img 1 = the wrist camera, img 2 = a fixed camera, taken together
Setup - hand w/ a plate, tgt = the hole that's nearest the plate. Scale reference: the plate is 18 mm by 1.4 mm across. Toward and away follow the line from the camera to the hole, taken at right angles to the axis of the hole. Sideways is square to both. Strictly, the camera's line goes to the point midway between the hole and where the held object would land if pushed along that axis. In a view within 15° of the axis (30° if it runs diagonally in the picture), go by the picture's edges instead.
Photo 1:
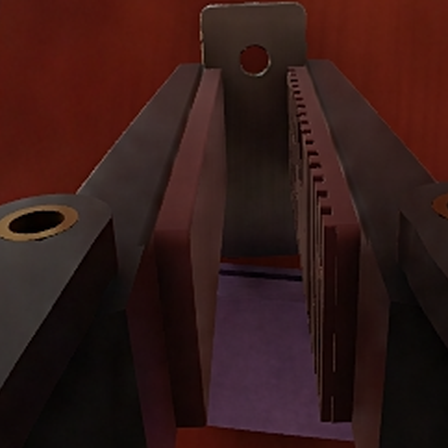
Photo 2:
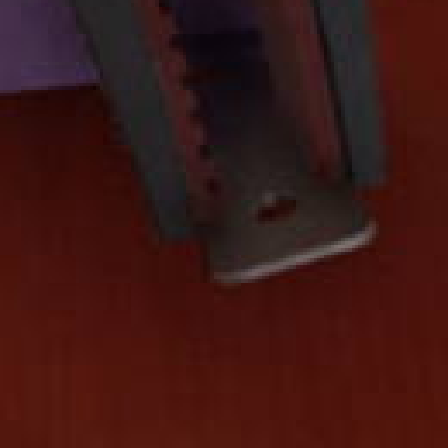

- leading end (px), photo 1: [261, 256]
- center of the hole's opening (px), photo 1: [264, 275]
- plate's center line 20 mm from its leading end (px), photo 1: [258, 157]
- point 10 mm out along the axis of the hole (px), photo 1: [265, 225]
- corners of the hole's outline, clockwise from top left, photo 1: [215, 268], [316, 277], [314, 282], [212, 274]
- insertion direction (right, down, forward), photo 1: [-0.02, 0.91, 0.42]
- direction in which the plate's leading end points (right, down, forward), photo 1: [0.03, 0.87, 0.49]
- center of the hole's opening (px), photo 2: [200, 42]
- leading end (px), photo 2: [214, 80]
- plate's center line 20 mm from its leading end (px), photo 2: [243, 140]
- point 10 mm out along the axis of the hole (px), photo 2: [212, 74]
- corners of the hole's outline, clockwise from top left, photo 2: [133, 41], [266, 27], [266, 44], [135, 58]
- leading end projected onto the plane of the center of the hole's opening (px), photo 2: [212, 74]
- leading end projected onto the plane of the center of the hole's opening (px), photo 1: [261, 265]

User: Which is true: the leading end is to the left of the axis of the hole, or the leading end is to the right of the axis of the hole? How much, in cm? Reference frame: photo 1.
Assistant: left, 0.05 cm

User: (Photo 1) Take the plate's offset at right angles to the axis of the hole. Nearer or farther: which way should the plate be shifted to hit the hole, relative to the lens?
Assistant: Nearer

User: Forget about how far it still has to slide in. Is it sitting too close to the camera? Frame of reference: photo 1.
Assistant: No

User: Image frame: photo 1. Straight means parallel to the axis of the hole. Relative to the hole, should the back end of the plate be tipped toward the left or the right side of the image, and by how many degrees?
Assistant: Toward the right side, 3 degrees

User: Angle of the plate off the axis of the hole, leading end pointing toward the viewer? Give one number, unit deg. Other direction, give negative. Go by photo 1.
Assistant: -4

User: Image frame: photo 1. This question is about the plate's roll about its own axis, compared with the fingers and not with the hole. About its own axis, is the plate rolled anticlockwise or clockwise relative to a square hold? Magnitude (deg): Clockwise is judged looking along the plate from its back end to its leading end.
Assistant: anticlockwise, 2°

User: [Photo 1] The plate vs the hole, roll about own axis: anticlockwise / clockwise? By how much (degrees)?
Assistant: anticlockwise, 12°

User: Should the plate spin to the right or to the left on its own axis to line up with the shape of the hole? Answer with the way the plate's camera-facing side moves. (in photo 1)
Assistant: left
